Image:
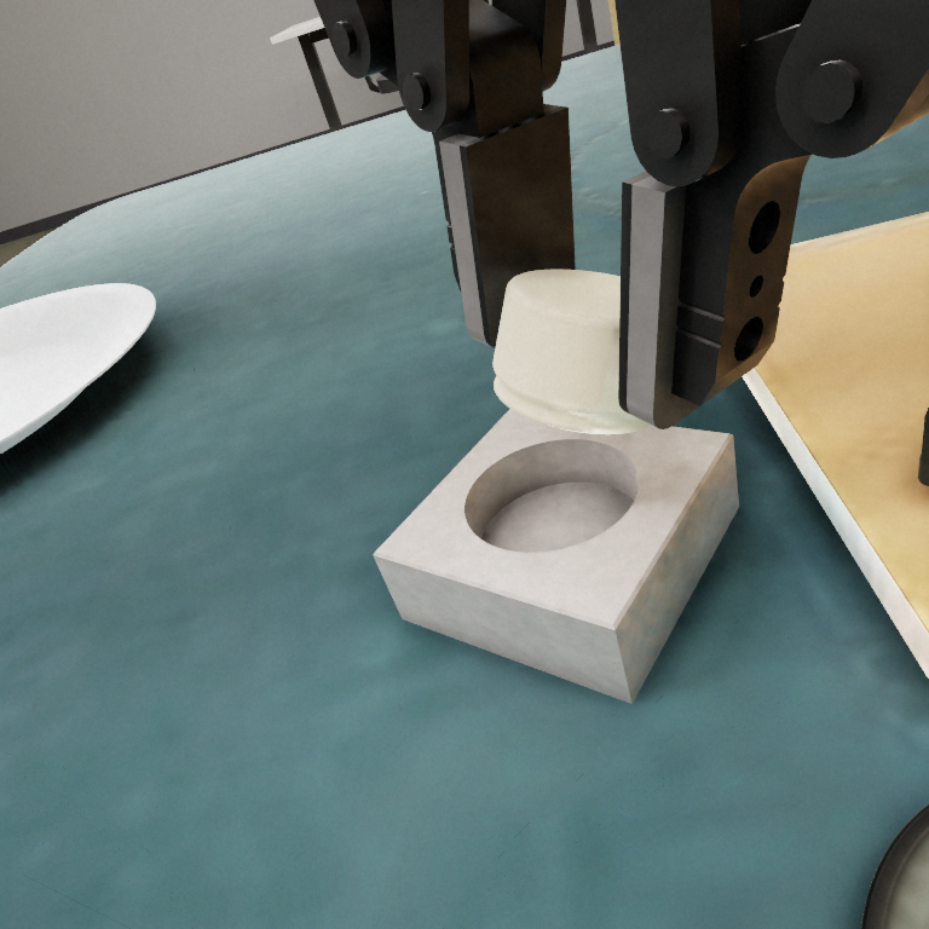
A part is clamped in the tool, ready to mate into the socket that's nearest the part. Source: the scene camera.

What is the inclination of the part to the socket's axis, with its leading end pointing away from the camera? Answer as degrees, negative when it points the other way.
-6

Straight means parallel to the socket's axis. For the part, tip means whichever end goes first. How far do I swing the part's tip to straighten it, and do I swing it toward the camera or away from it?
6°, away from the camera

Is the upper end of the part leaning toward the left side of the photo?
No

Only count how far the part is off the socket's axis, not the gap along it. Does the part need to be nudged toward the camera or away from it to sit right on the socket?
Toward it

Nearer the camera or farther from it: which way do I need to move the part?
Nearer the camera.
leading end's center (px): [577, 396]
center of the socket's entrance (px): [549, 491]
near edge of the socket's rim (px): [560, 549]
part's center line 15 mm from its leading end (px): [592, 314]
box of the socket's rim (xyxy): [464, 439, 638, 552]
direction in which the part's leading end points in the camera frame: [-0.10, 0.87, 0.48]
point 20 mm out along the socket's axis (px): [526, 402]
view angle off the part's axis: 68°
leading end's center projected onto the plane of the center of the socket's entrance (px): [594, 474]
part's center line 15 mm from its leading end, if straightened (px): [560, 320]
